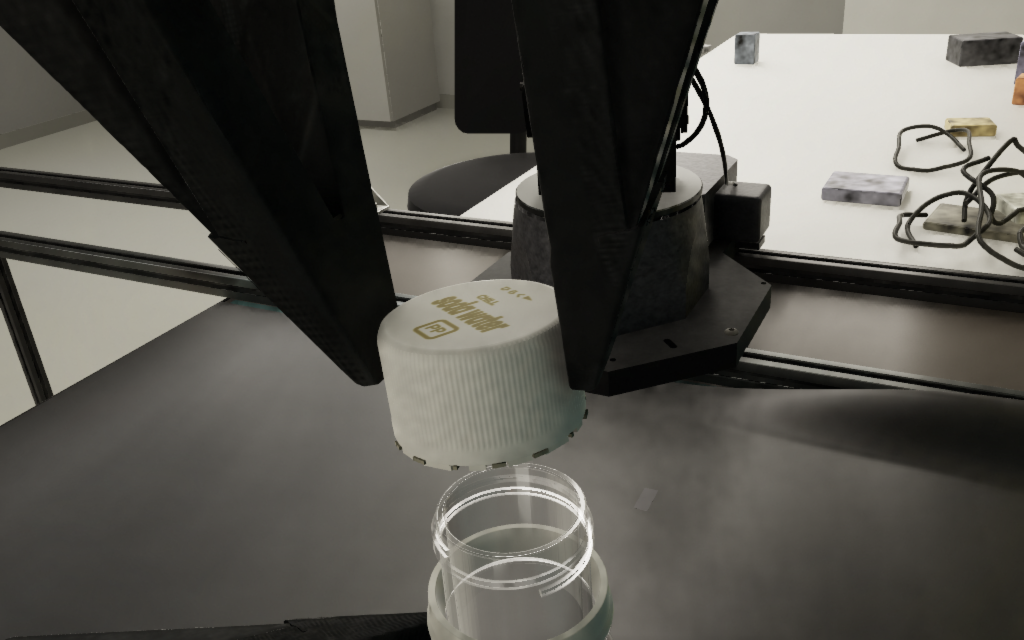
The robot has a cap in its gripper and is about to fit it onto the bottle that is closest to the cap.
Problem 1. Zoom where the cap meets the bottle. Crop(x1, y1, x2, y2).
crop(350, 240, 740, 630)
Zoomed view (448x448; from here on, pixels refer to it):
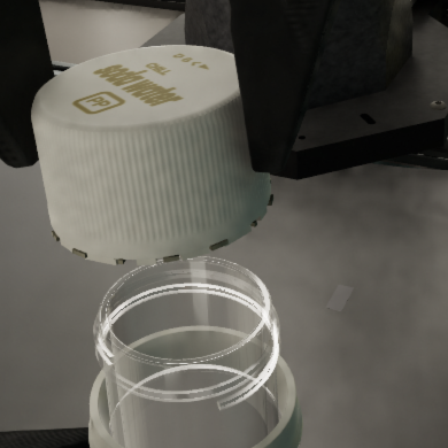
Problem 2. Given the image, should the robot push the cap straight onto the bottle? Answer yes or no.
No. Tilt the cap's upper end 2.9° right and 4.2° towards the camera, pivoting on its leading end. Move the cap 2 mm right and 3 mm towards the camera. Then guide it straight on.
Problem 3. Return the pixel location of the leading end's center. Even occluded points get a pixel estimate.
[161, 206]
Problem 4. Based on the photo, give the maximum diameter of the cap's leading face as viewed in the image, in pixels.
224 px
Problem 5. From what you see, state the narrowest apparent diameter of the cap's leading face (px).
107 px
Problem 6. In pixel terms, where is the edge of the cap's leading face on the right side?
[273, 190]
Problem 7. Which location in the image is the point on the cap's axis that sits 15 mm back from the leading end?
[145, 105]
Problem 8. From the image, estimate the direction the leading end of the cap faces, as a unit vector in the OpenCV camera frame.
[0.13, 0.92, 0.37]
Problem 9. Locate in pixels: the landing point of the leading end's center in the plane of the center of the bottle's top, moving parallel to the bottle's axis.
[170, 293]
